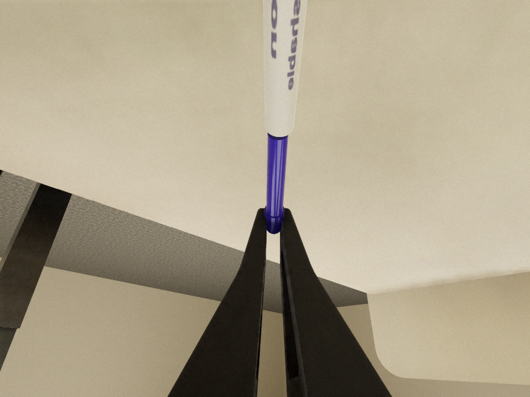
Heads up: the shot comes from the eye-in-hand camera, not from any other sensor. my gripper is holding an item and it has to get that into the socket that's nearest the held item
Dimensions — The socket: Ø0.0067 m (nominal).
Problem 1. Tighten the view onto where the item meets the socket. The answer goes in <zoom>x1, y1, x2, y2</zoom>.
<zoom>220, 90, 320, 190</zoom>
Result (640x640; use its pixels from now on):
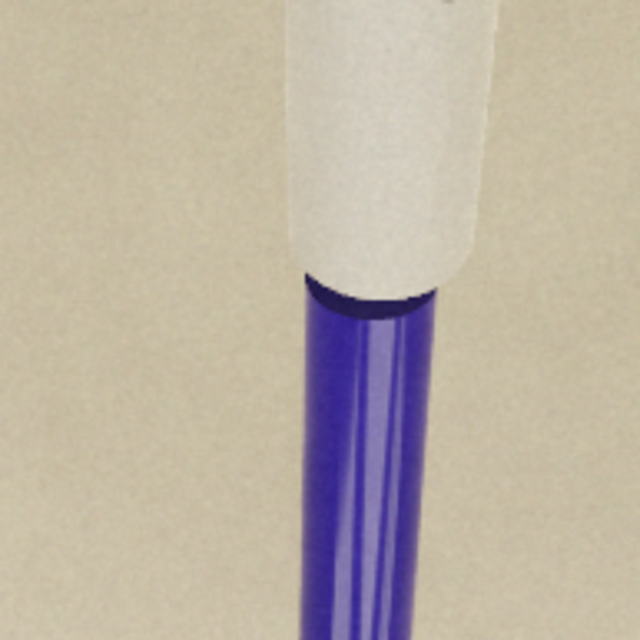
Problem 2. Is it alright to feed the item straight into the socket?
Not yet. Tilt the item's tail end 9° away from the camera, pivoting on its leading end. Move the item 0.7 mm away from the camera. Then slide it straight in.
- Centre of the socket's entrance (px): [381, 229]
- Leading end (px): [371, 277]
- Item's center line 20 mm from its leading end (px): [358, 579]
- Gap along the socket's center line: 2.3 mm
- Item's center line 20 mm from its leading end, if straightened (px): [361, 532]
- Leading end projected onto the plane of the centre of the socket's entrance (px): [373, 241]
